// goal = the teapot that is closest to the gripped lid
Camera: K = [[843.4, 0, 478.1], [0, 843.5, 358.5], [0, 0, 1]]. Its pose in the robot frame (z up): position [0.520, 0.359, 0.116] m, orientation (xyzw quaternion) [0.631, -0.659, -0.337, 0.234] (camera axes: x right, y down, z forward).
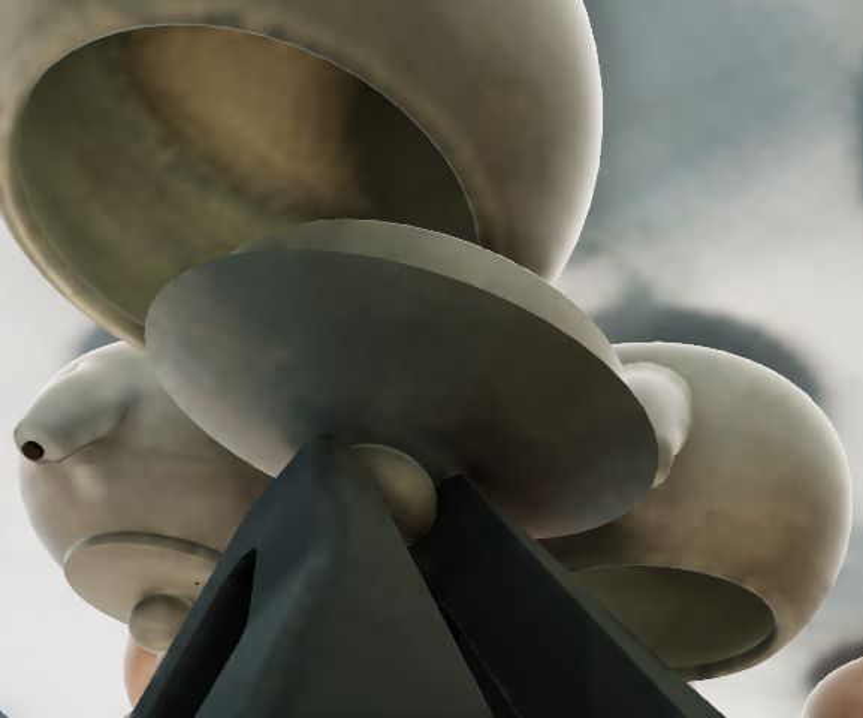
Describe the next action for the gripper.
Swing the gripped lid's tail end 3 deg right and 9 deg closer to the camera, pivoting on its leading end. Move the gripped lid 23.1 mm left and 3.8 mm closer to the camera. Then slide it straight in.
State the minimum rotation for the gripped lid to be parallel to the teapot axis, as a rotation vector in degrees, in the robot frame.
[7, 7, 0]
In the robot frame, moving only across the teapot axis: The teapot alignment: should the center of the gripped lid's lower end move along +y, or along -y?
+y
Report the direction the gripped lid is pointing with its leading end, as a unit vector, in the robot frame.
[0.12, -0.12, -0.99]
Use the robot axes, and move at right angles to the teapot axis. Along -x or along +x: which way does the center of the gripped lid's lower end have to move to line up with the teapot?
+x
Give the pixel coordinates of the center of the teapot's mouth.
[247, 242]
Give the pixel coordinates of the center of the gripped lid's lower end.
[416, 367]
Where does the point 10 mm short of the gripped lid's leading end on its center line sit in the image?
[392, 439]
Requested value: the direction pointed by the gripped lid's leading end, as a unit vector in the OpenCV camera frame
[0.22, -0.81, 0.55]
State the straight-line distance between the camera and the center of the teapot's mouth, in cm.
10.2 cm
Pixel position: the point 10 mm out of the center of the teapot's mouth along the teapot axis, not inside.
[219, 302]
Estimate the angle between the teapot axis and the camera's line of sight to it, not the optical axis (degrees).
45
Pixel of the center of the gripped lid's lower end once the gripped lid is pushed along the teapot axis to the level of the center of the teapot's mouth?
[425, 326]
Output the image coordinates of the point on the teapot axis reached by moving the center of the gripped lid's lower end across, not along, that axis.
[228, 282]
